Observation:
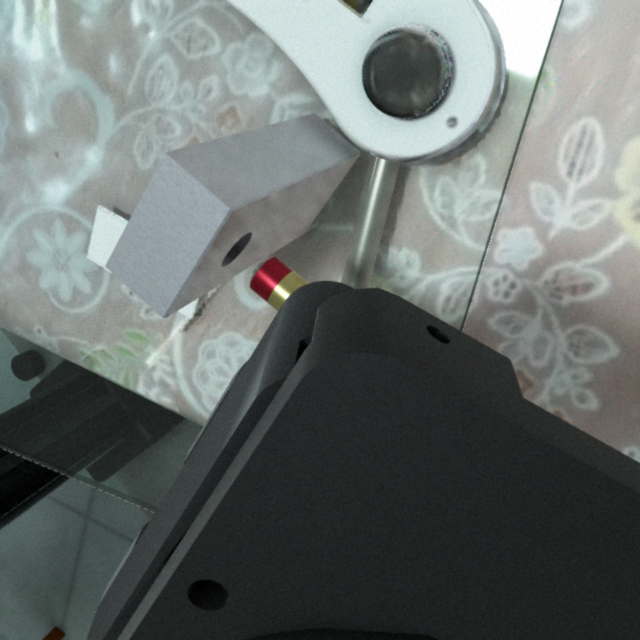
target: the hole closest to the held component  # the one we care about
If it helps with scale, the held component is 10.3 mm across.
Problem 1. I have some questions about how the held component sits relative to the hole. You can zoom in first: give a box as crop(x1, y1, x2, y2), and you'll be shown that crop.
crop(190, 210, 310, 330)
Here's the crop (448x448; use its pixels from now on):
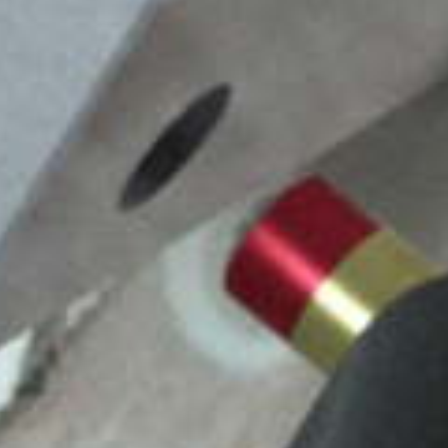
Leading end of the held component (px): (253, 215)
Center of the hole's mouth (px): (174, 148)
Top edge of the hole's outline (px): (229, 84)
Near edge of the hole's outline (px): (159, 135)
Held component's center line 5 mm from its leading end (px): (309, 262)
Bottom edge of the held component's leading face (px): (208, 270)
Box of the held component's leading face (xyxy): [205, 160, 299, 270]
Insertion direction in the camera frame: [-0.75, -0.65, 0.07]
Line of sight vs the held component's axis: 76°
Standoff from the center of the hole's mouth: 8.2 mm
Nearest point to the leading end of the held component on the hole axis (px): (263, 225)
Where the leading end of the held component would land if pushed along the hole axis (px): (161, 136)
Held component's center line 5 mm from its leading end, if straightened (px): (308, 264)
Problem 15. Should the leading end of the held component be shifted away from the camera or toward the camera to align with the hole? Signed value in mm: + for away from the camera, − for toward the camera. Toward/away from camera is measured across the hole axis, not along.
5.2
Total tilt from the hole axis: 4°
